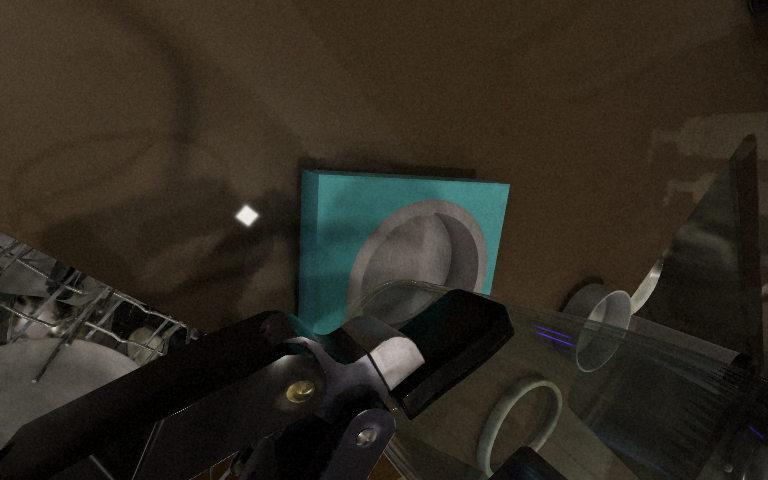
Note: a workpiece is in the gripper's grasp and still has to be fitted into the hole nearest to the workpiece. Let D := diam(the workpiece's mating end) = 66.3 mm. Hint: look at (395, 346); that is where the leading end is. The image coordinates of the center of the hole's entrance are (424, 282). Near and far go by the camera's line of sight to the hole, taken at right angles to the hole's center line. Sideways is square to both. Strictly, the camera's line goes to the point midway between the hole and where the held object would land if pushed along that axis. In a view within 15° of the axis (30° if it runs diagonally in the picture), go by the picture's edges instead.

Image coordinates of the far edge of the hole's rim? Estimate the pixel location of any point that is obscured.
(459, 315)
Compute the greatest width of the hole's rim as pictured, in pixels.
141 px
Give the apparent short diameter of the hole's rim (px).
107 px
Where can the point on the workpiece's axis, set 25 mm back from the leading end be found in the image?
(428, 366)
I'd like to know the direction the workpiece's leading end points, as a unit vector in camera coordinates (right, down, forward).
[-0.52, -0.06, 0.85]
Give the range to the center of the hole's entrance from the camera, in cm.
17.0 cm
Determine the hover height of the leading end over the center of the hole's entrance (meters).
0.0106 m
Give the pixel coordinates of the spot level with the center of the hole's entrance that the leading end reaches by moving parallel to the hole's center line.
(384, 334)
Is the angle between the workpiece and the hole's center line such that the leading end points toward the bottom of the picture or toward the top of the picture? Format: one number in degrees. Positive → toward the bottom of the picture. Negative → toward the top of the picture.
+11
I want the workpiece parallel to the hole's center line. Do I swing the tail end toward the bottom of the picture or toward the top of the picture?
down
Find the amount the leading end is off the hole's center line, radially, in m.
0.0329 m
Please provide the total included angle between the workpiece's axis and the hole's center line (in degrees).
12 degrees
